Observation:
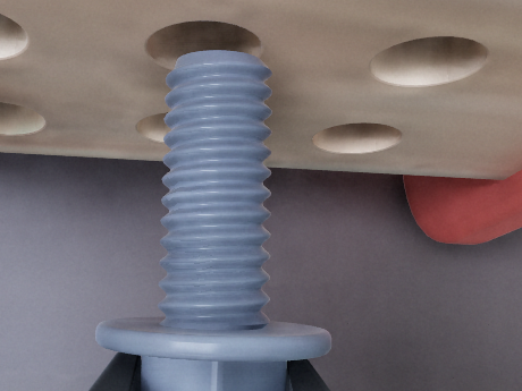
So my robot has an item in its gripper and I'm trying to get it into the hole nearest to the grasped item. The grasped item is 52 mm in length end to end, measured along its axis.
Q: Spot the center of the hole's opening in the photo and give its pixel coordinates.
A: (203,48)
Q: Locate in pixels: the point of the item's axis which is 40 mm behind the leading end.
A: (215,336)
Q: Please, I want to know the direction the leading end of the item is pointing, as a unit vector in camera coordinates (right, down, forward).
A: [0.03, -0.99, 0.15]
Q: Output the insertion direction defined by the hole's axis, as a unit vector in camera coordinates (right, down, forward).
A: [0.03, -0.94, 0.33]
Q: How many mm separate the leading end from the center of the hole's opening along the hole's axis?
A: 2.2 mm
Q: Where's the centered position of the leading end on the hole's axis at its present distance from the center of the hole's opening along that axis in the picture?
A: (203,61)
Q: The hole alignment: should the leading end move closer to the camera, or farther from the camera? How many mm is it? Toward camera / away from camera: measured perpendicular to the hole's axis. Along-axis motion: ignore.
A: 0.0 mm
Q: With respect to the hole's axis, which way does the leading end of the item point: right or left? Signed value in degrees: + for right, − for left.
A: 1
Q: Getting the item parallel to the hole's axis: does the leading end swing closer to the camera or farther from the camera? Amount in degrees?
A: Farther, 11°
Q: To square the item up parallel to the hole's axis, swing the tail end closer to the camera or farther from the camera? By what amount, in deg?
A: Closer, 11°
